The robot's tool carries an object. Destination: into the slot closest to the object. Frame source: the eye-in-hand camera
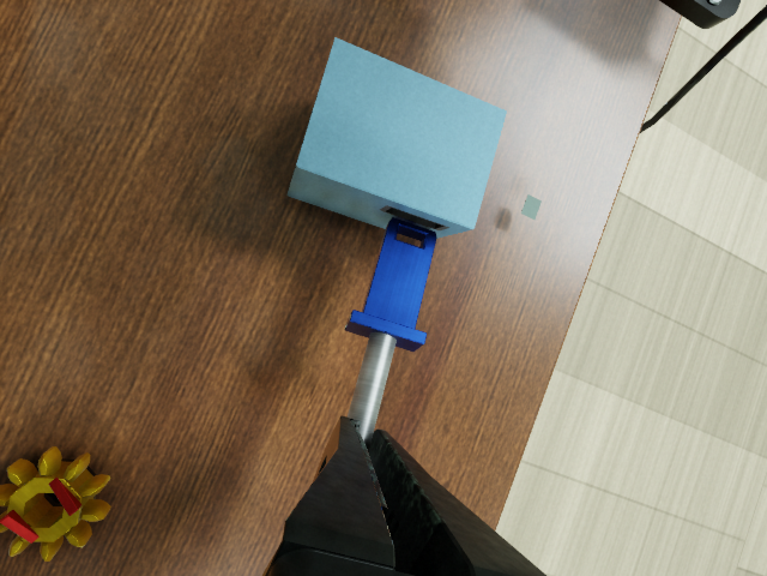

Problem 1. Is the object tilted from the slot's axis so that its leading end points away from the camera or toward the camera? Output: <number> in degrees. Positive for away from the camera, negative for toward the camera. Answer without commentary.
18
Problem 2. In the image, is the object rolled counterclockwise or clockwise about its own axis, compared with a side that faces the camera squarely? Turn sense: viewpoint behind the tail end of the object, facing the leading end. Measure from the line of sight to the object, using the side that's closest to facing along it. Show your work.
Across its leading end, its midline runs from (389, 219) to (434, 235)
Square to the camera, that would run from (389, 221) to (435, 233)
So it's rolled about 8° clockwise
So: clockwise
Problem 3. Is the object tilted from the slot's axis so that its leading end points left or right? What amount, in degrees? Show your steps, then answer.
Leading end at (412, 227)
50 mm back along its center line: (381, 344)
If it were straight, that would be at (377, 348)
The difference has a component of 2.4 px right
At about 2.64 px/mm, that's 2.4 / 2.64 = 0.9 mm
Its tail end leans asin(0.9 / 50) = 1° that way, so its leading end points left
So: 1° left
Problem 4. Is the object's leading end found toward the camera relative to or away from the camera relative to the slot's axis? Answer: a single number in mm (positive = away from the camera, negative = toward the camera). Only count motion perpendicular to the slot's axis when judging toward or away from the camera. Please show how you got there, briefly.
Leading end at (412, 227), slot at (414, 218)
Gap along the axis ≈ 2.2 mm
Pushed straight in, it lands at (413, 222)
Its miss has a component of 3.7 px away from the camera
Scale that way ≈ 0.54 px/mm
Offset = 3.7 / 0.54 = 6.9 mm
So: 6.9
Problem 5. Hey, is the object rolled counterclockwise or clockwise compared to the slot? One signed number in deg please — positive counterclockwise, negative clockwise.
7
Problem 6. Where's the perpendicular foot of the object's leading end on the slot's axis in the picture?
(412, 224)
